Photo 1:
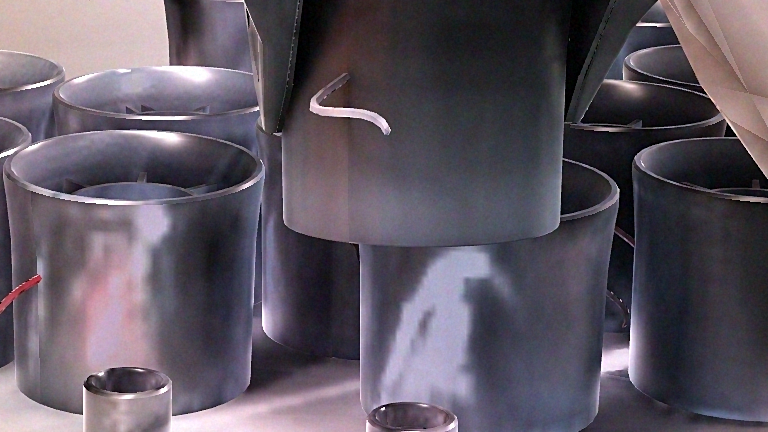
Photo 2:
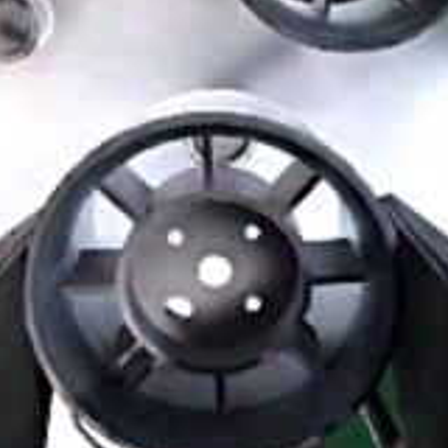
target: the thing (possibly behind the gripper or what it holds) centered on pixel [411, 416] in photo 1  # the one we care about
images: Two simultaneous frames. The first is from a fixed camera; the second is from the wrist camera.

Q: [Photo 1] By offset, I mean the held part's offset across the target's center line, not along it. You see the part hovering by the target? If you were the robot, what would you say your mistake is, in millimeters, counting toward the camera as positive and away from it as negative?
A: +5.7 mm

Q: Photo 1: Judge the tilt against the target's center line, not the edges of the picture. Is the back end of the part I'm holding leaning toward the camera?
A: No.

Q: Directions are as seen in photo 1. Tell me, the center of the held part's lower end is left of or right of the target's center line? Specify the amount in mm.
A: Right, 0.6 mm
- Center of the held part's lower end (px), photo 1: [421, 221]
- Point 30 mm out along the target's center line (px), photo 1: [416, 269]
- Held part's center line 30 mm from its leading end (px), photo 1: [423, 63]
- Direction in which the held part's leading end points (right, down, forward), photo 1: [-0.01, 0.98, 0.18]
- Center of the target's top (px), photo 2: [220, 136]
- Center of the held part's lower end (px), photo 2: [216, 218]
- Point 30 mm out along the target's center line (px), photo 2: [220, 174]
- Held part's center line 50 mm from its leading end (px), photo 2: [213, 305]
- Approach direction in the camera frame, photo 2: [-0.01, -0.20, 0.98]
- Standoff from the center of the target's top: 41.3 mm
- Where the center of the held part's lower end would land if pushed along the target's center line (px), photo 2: [218, 159]
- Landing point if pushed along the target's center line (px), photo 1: [414, 426]

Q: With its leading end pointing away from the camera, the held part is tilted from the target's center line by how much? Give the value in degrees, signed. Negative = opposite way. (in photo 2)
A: 6
